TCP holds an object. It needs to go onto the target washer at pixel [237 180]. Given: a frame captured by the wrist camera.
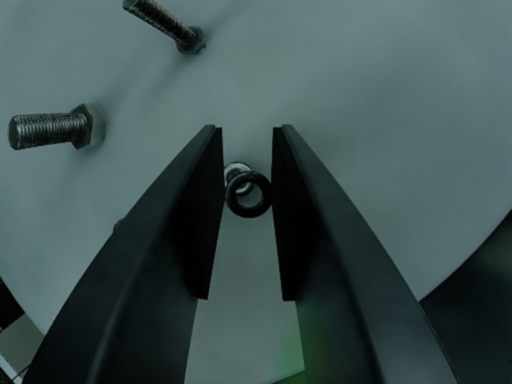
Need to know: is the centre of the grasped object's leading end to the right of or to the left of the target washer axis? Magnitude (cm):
Right, 1.3 cm

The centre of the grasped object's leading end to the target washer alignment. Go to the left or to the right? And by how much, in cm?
Left, 1.3 cm

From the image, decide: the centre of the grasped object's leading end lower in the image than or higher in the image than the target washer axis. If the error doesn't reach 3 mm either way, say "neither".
neither

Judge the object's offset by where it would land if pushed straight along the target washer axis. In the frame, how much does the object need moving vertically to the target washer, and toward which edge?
1 mm, toward the bottom edge
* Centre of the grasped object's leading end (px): (248, 194)
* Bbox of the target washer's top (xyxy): [219, 161, 254, 197]
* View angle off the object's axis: 15.3°
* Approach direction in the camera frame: [0.17, -0.25, 0.95]
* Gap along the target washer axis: 3.2 cm
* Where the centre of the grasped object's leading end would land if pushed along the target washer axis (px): (260, 178)
